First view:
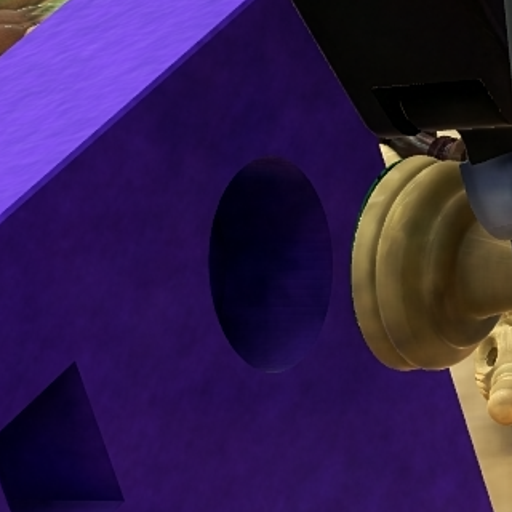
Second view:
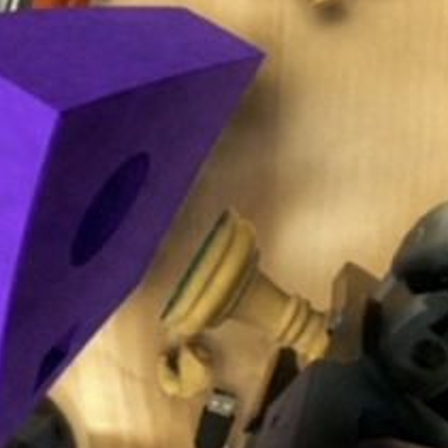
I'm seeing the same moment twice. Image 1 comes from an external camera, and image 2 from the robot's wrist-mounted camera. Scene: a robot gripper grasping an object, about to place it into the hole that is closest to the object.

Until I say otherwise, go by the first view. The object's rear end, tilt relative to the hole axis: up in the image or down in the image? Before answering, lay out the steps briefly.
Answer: Leading end at (404, 262)
10 mm back along its center line: (464, 267)
If it were straight, that would be at (463, 260)
The difference has a component of 6.3 px down in the image
At about 7.01 px/mm, that's 6.3 / 7.01 = 0.9 mm
Its rear end leans asin(0.9 / 10) = 5° that way, so its leading end points up in the image
So: down

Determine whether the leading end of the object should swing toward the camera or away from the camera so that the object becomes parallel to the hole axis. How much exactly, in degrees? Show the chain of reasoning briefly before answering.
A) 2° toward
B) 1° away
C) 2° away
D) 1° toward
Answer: Leading end at (404, 262)
10 mm back along its center line: (464, 267)
If it were straight, that would be at (463, 260)
The difference has a component of 1.2 px away from the camera
At about 3.73 px/mm, that's 1.2 / 3.73 = 0.3 mm
Its rear end leans asin(0.3 / 10) = 2° that way, so its leading end points toward the camera
So: C
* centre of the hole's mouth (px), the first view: (272, 263)
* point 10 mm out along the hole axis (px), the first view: (328, 262)
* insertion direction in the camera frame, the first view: [-0.83, 0.01, 0.56]
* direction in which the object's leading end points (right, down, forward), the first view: [-0.85, -0.08, 0.53]
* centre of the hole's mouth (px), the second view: (111, 210)
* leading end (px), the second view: (192, 263)
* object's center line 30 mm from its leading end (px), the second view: (300, 327)
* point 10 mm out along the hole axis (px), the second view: (145, 232)
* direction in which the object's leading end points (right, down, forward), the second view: [-0.85, -0.50, -0.17]
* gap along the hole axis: 23.2 mm
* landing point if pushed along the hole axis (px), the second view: (111, 210)
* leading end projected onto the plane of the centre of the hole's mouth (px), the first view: (272, 265)

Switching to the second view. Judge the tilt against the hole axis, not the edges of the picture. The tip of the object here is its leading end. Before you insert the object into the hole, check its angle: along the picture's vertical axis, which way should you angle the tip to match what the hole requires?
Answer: Up

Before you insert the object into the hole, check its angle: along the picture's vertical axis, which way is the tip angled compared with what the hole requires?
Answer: Down

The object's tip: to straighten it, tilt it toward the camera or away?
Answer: Away, by 5°.

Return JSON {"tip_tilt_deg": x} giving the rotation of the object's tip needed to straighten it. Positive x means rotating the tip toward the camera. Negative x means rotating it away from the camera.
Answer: {"tip_tilt_deg": -5}
